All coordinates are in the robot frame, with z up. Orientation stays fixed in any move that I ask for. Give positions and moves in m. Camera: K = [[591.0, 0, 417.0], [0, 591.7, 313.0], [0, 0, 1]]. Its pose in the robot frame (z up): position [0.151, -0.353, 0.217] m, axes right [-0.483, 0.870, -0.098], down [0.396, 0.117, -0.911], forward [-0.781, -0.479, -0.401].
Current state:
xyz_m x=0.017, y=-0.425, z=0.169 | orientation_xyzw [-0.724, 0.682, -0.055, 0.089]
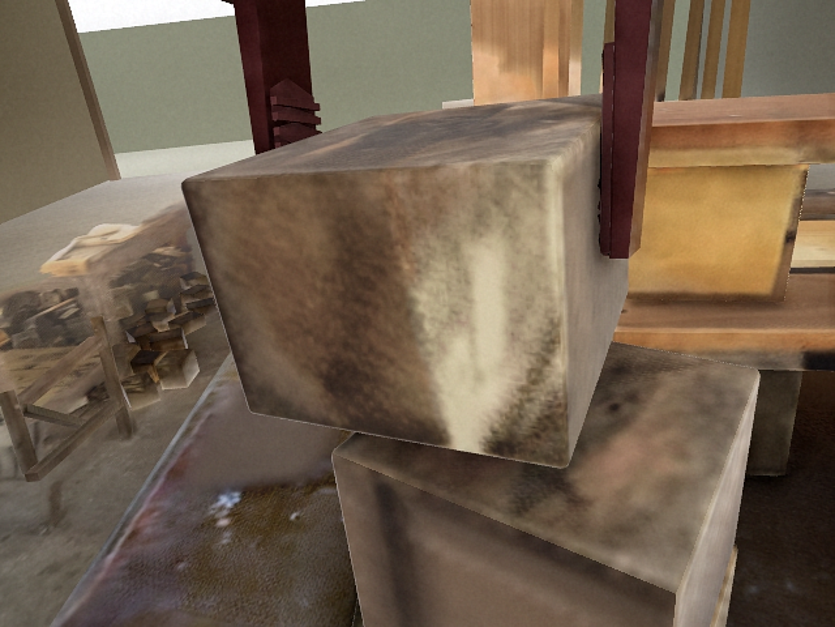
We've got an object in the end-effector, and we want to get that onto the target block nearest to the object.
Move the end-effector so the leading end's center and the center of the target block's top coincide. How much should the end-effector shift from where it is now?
x=0.009, y=0.032, z=-0.007
